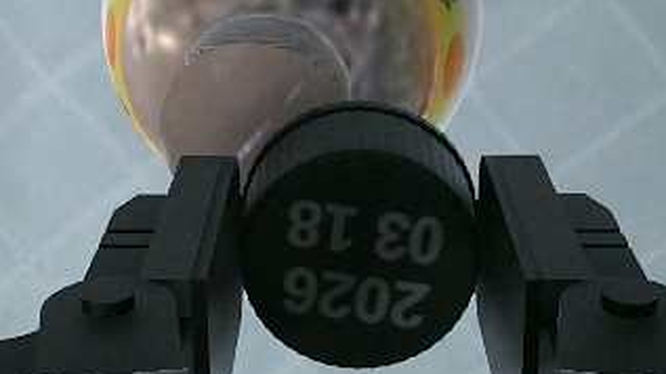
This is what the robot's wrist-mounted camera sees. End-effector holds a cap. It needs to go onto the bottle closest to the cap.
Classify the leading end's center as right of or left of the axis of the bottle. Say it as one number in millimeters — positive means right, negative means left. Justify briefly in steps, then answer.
Leading end at (358, 210), bottle at (251, 134)
Gap along the axis ≈ 6.1 mm
Pushed straight on, it lands at (359, 193)
Its miss has a component of 118.0 px right
Scale that way ≈ 7.48 px/mm
Offset = 118.0 / 7.48 = 15.8 mm
Final answer: 15.8
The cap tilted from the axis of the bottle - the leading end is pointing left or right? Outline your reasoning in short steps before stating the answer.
Leading end at (358, 210)
10 mm back along its center line: (359, 242)
If it were straight, that would be at (355, 242)
The difference has a component of 3.7 px right
At about 8.17 px/mm, that's 3.7 / 8.17 = 0.5 mm
Its tail end leans asin(0.5 / 10) = 3° that way, so its leading end points left
Final answer: left
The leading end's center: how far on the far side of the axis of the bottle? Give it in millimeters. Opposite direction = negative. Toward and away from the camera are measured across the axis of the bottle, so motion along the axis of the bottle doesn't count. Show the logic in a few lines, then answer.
Leading end at (358, 210), bottle at (251, 134)
Gap along the axis ≈ 6.1 mm
Pushed straight on, it lands at (359, 193)
Its miss has a component of 35.4 px away from the camera
Scale that way ≈ 6.99 px/mm
Offset = 35.4 / 6.99 = 5.1 mm
Final answer: 5.1
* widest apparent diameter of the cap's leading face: 236 px
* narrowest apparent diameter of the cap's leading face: 217 px
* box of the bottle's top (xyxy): [158, 45, 344, 220]
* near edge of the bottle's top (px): (268, 45)
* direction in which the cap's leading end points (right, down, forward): [0.03, -0.31, 0.95]
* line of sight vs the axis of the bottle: 20°
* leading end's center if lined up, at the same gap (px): (246, 150)
